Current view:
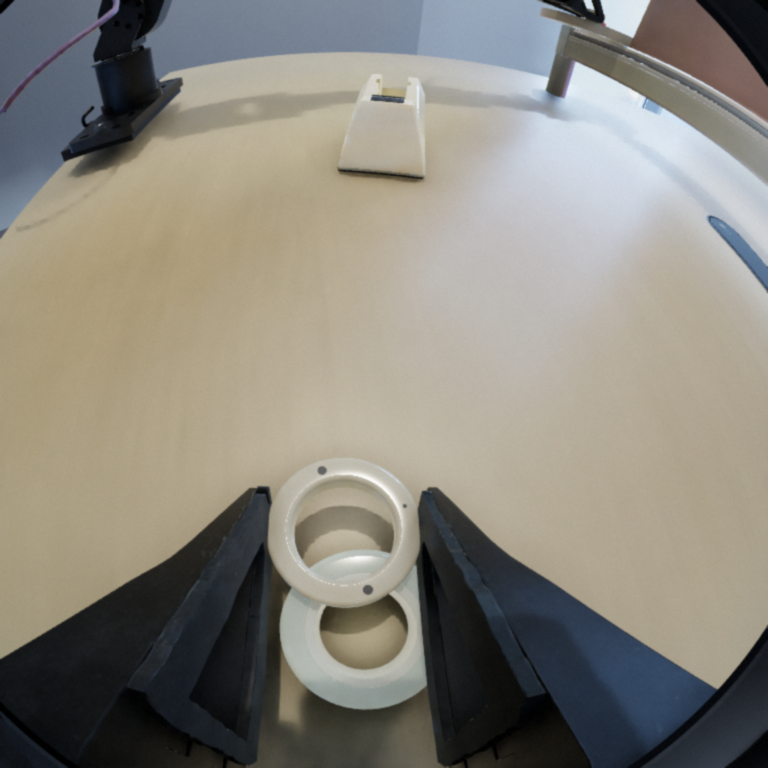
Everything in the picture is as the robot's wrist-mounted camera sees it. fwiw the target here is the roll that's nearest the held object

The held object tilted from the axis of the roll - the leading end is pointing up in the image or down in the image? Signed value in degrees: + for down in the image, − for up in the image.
0

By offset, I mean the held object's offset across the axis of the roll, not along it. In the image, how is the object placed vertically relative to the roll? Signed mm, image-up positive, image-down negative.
+25.2 mm

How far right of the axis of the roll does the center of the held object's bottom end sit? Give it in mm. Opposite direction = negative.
-6.0
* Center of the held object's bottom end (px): (344, 535)
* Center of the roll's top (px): (365, 630)
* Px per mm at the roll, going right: 4.0
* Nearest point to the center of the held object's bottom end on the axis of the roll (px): (365, 630)
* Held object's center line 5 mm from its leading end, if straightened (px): (343, 531)
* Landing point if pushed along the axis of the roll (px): (344, 535)
